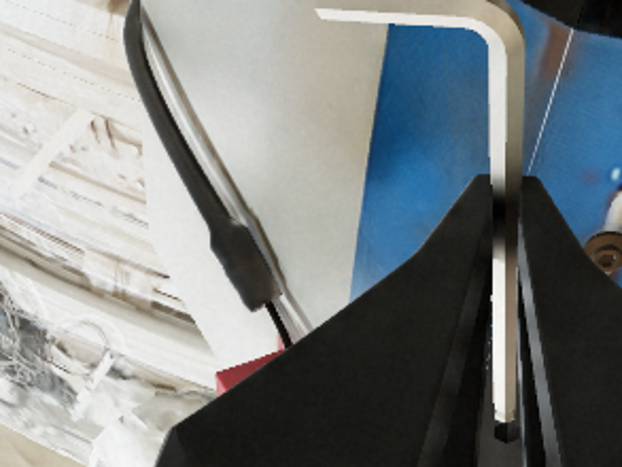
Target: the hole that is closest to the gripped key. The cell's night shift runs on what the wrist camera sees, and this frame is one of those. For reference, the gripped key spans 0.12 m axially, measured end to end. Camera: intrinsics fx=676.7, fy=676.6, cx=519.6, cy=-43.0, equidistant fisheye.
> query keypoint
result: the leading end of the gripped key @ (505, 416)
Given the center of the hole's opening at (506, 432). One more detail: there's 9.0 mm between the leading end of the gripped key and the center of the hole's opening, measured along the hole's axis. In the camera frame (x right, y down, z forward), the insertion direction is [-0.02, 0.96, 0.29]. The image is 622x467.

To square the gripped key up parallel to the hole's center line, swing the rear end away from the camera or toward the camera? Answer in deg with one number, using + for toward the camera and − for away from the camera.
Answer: -9
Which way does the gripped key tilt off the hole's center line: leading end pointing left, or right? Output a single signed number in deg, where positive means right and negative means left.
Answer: 0
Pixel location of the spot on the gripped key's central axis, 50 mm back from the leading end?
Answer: (505, 308)
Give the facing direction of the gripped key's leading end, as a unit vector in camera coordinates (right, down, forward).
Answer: [-0.02, 0.90, 0.43]
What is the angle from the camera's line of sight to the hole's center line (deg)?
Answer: 33 degrees
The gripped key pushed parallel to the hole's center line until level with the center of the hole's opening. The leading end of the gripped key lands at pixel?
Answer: (504, 434)
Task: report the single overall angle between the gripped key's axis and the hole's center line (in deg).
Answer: 9 degrees
